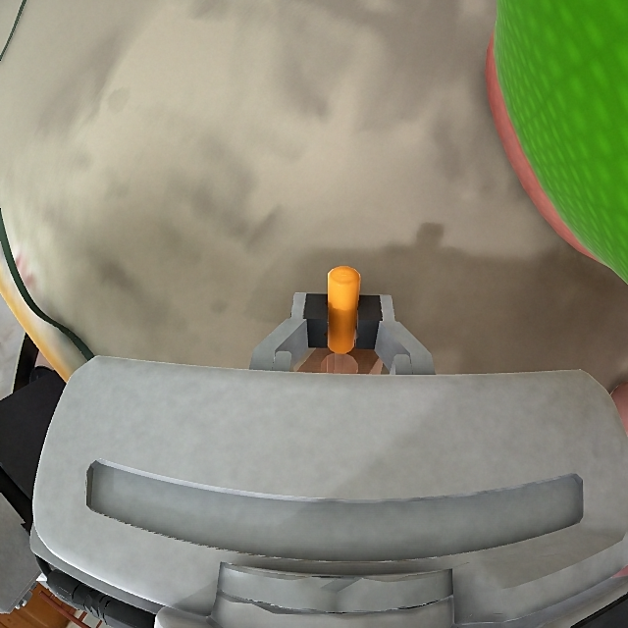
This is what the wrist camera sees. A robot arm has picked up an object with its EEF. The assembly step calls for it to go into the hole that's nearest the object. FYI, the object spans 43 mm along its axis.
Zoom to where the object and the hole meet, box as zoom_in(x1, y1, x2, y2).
zoom_in(260, 280, 400, 420)
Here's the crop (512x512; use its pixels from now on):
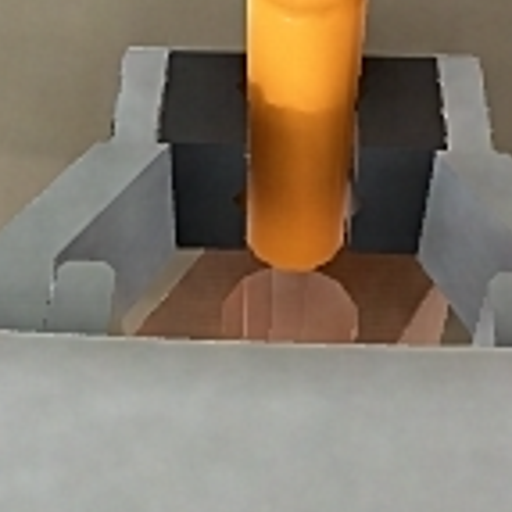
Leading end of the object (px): [294, 238]
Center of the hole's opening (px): [289, 318]
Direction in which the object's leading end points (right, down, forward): [0.03, 0.69, 0.72]
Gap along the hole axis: 6 mm
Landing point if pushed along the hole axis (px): [292, 267]
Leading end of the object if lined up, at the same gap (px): [291, 290]
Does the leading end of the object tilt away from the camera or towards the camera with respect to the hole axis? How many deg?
1 degree away
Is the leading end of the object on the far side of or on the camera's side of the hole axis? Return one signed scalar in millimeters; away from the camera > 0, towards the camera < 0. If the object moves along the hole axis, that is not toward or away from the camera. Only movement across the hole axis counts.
+9
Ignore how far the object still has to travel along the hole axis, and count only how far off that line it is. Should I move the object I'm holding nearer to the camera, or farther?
I should move it nearer.
